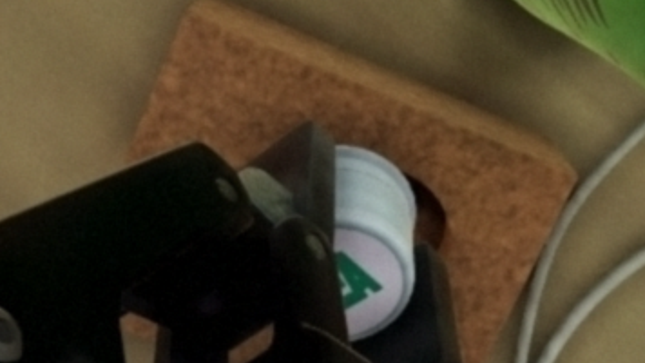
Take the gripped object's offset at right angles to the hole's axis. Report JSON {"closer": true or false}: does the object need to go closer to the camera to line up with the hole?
{"closer": false}

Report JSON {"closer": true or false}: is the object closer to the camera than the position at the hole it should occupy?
{"closer": true}

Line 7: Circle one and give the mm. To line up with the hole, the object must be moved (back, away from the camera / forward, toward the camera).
Back, away from the camera, 14.0 mm

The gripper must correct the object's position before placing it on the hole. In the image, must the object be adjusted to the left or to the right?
To the right

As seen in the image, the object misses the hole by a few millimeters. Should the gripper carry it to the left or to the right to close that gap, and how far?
To the right, 7.0 mm

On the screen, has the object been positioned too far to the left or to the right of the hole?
It has been positioned too far to the left.

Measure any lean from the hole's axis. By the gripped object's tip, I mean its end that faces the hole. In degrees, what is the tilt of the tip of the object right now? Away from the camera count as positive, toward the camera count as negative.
-13°

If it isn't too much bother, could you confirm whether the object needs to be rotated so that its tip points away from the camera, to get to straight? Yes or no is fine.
Yes

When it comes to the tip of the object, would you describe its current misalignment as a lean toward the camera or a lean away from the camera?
Toward
